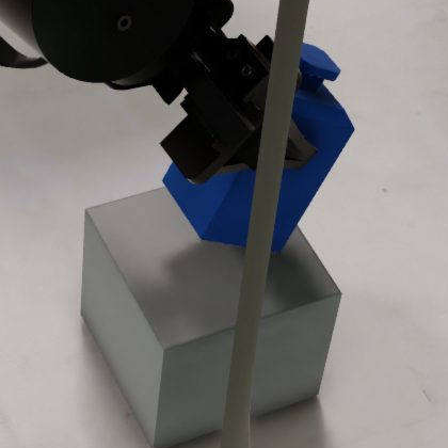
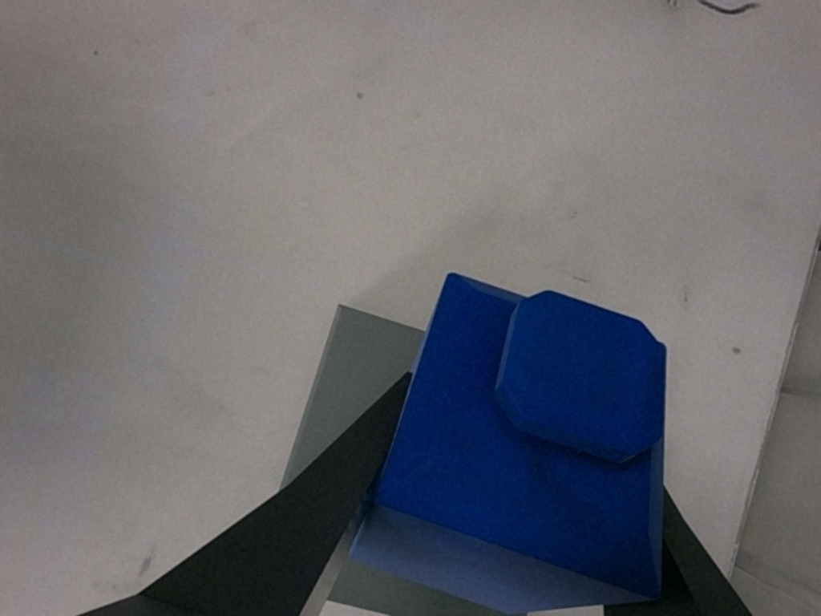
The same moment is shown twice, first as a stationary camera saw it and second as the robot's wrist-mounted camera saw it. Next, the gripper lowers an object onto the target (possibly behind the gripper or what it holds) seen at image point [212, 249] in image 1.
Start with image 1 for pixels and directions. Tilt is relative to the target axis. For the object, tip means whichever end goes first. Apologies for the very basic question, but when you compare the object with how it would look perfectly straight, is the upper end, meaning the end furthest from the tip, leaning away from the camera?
Yes

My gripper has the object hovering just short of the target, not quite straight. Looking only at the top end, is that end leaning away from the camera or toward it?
Away from the camera.

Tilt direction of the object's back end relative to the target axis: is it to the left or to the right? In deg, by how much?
20 deg right

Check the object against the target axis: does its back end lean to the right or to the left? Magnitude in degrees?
20 deg right

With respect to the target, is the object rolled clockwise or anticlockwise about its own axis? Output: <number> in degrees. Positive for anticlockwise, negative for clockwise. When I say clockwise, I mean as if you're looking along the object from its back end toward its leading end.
-4

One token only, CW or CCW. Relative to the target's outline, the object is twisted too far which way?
CW

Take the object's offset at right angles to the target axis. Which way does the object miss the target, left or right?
right

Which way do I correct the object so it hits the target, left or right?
left

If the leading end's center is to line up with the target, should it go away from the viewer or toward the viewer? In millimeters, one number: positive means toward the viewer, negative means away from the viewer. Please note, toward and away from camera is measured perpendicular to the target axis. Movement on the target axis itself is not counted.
-0.4

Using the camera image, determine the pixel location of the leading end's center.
[220, 217]

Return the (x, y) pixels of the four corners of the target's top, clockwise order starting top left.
[84, 207], [256, 159], [343, 292], [163, 350]

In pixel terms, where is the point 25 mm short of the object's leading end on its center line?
[246, 173]

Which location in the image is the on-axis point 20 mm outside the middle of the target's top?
[216, 221]

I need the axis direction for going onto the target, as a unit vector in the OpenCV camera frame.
[-0.12, 0.65, 0.75]

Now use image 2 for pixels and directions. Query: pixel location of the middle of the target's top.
[430, 478]

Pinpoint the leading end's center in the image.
[450, 499]

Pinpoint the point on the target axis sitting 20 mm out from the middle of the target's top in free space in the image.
[442, 498]

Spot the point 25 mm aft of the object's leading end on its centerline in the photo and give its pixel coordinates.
[473, 477]

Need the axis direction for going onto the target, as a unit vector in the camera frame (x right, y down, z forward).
[-0.14, 0.03, 0.99]

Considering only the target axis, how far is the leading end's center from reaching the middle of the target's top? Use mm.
23.5 mm

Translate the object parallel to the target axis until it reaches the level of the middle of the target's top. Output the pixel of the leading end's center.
[434, 475]

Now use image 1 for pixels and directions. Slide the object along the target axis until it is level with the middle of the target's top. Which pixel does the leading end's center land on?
[216, 250]
